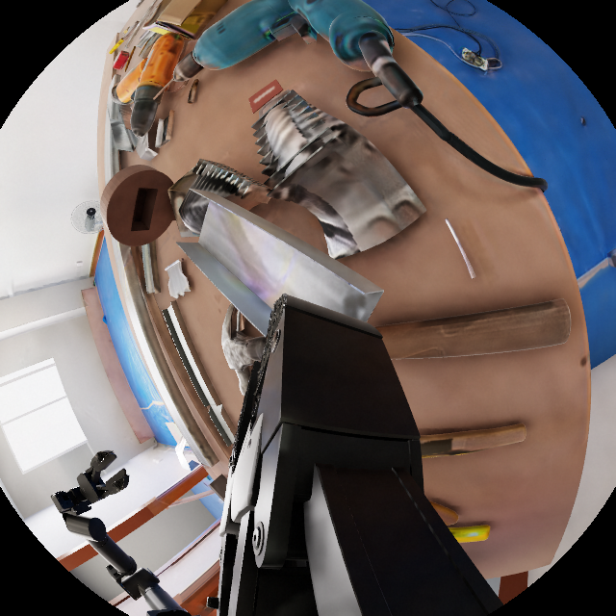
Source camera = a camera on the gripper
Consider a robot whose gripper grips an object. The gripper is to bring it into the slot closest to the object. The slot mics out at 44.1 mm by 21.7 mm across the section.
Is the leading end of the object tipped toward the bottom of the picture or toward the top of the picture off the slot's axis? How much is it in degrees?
9° down

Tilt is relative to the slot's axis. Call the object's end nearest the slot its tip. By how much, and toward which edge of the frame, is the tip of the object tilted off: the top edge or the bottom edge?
9° toward the bottom edge

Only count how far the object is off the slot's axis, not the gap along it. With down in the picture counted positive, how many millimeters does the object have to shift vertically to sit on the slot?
8 mm

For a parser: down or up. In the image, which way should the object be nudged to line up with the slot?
down

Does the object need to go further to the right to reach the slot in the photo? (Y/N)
N

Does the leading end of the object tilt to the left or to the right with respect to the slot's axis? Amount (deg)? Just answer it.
5° right

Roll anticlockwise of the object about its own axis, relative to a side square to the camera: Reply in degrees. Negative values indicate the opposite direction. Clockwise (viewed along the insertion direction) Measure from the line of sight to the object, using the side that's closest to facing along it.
27
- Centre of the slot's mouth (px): (143, 209)
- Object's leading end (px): (193, 217)
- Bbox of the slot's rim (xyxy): [130, 187, 158, 231]
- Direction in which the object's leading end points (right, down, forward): [-0.70, -0.55, 0.46]
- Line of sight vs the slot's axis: 29°
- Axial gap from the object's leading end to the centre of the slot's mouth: 75 mm
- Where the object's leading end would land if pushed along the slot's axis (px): (156, 191)
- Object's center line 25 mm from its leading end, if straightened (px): (211, 229)
